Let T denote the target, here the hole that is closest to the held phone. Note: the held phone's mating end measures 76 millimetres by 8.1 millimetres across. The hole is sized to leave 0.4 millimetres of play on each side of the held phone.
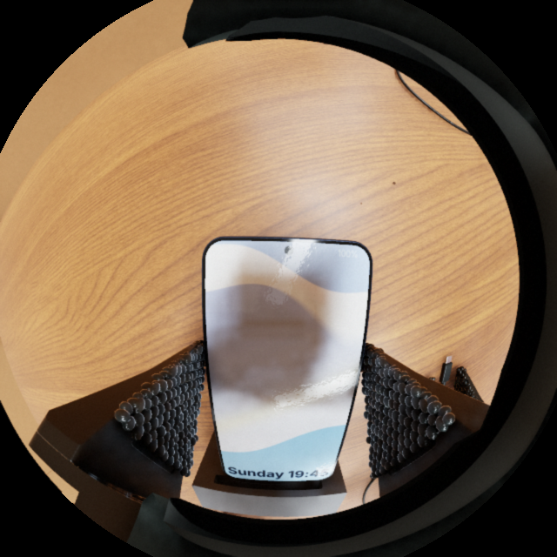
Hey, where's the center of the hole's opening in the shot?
(267, 485)
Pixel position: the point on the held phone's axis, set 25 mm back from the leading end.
(279, 459)
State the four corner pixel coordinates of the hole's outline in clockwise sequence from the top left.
(215, 474), (321, 479), (322, 488), (213, 482)
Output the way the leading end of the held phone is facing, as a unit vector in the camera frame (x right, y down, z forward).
[-0.03, 1.00, 0.07]
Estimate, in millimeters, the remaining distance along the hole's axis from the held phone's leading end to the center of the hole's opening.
4.0 mm
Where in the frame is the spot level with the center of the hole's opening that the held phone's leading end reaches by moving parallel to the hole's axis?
(277, 480)
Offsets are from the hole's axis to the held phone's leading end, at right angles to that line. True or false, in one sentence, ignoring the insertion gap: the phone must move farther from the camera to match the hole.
False, it must not move farther from the camera.
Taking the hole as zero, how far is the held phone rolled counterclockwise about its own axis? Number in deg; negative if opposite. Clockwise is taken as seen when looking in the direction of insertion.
0.3
